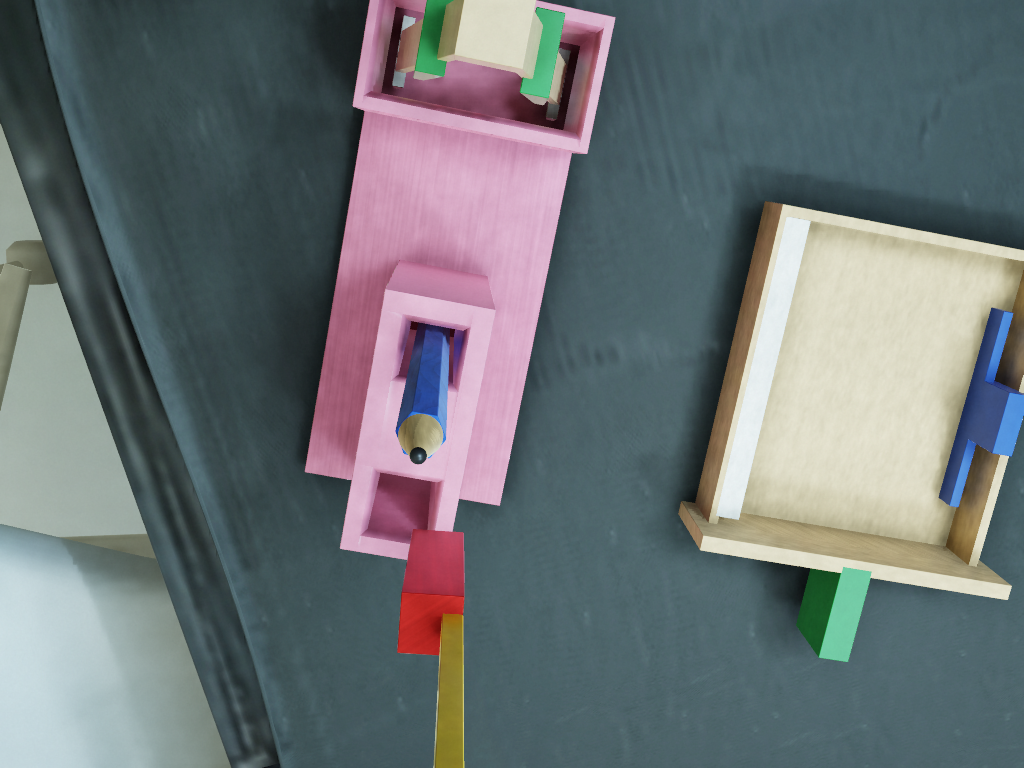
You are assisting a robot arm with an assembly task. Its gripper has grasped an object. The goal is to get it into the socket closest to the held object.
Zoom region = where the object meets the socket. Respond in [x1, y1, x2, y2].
[290, 340, 580, 630]
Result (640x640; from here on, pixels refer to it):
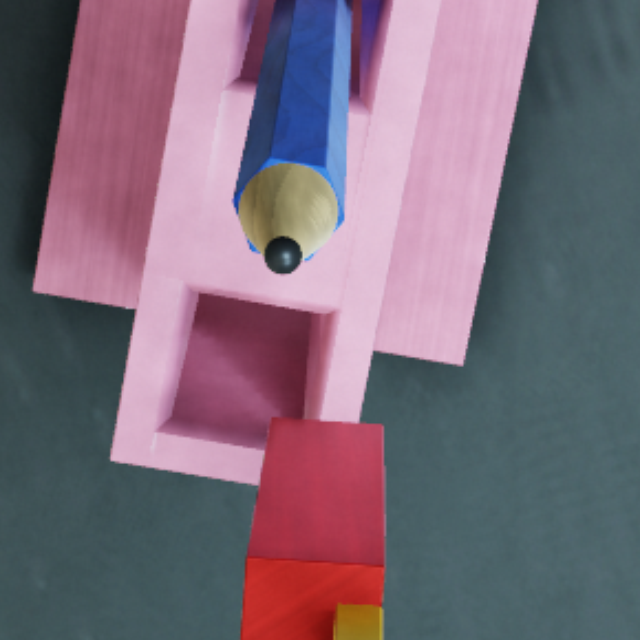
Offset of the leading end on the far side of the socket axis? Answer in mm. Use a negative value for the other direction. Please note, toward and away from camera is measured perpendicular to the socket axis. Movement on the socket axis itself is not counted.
+4
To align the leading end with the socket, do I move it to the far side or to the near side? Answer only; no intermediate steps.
near side
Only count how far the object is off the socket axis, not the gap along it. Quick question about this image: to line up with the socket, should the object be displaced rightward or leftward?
It should be displaced leftward.
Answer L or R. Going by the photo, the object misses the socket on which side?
R
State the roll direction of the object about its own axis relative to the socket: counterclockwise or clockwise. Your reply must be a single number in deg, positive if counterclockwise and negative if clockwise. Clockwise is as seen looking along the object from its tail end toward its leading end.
+6
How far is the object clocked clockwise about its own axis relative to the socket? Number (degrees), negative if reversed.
-6
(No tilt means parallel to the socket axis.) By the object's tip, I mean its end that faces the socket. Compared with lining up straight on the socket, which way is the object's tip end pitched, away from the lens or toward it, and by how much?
Away from the lens, 5°
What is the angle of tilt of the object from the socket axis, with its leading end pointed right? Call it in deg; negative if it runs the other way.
+1
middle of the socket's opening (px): (247, 369)
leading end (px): (322, 475)
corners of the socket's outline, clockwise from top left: (184, 283), (337, 310), (309, 454), (158, 429)
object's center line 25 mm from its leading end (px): (318, 531)
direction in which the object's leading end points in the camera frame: [-0.05, -0.12, 0.99]
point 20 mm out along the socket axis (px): (240, 418)
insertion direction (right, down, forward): [-0.05, -0.21, 0.98]
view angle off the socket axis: 19°
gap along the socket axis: 27 mm
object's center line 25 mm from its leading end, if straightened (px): (319, 550)
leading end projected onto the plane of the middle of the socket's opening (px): (326, 406)
